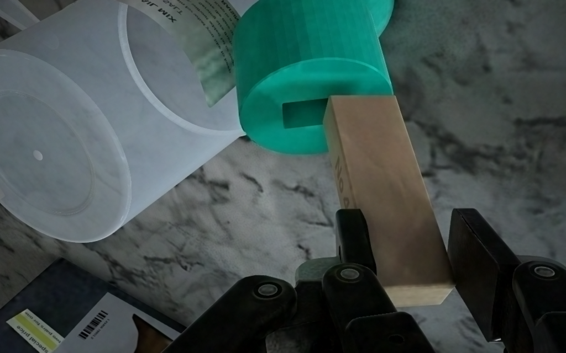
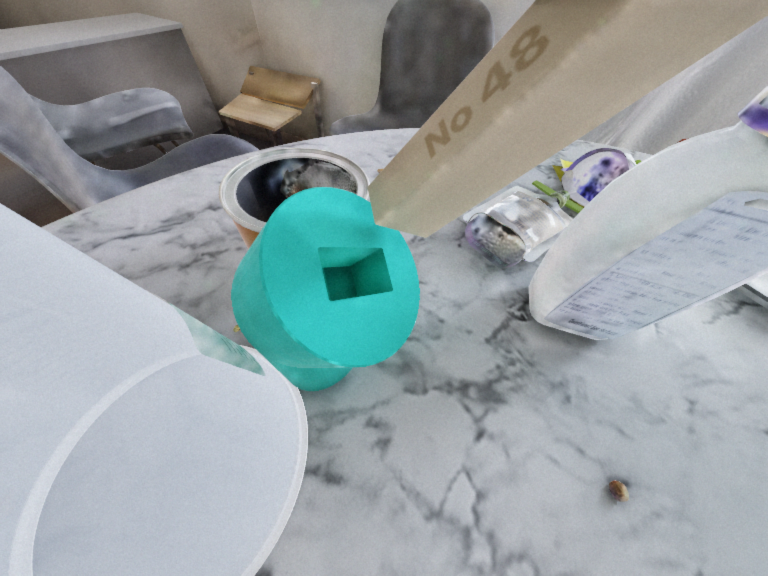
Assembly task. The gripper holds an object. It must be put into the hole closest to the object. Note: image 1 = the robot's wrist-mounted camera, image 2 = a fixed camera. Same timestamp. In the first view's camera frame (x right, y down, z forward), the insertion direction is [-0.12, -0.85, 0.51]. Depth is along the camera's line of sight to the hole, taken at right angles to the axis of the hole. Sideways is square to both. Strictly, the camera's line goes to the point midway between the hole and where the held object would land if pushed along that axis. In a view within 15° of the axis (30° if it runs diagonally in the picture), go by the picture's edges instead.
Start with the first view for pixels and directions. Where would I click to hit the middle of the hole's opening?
[316, 112]

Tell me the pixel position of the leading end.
[358, 108]

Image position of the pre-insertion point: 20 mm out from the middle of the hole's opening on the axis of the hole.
[324, 153]

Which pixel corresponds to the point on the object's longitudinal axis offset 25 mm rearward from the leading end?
[372, 161]

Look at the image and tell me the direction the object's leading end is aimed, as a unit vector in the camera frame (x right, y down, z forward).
[-0.12, -0.80, 0.59]

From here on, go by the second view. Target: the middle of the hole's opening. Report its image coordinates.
[359, 271]

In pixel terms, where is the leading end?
[398, 214]

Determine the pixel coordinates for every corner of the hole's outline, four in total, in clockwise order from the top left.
[317, 247], [382, 247], [393, 291], [329, 301]

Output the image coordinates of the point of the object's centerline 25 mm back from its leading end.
[457, 165]

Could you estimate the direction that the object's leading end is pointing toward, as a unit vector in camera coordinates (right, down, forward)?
[-0.62, 0.34, 0.71]

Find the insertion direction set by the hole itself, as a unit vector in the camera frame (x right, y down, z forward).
[-0.64, 0.24, 0.72]

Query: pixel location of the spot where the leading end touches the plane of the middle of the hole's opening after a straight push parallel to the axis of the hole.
[376, 229]

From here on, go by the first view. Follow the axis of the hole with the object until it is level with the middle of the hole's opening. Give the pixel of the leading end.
[352, 82]

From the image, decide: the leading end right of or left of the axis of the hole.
right

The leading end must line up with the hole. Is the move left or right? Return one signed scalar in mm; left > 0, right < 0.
16

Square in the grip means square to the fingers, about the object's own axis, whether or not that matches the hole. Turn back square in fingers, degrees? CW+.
-7°

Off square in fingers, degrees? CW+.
+7°

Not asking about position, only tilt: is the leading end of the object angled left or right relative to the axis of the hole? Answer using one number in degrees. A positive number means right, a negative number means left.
-1

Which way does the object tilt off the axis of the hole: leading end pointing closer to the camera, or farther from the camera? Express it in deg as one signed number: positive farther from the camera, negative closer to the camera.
5

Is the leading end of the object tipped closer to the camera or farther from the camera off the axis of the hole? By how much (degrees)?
5 degrees farther

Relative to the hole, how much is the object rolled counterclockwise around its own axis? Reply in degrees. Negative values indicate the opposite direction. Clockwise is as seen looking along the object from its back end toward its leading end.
-9

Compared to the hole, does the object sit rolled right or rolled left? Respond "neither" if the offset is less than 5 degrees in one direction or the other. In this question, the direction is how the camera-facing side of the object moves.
right

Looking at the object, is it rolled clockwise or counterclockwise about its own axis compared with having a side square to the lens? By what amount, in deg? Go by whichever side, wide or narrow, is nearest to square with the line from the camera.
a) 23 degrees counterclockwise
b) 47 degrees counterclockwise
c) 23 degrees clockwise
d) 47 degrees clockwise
c

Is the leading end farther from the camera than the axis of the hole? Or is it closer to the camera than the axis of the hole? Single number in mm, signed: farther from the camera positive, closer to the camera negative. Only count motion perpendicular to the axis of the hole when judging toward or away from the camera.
-14

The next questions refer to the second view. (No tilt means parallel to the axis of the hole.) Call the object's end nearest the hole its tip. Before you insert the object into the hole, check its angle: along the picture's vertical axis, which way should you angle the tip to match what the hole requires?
Up

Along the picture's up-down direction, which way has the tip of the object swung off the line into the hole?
Downward
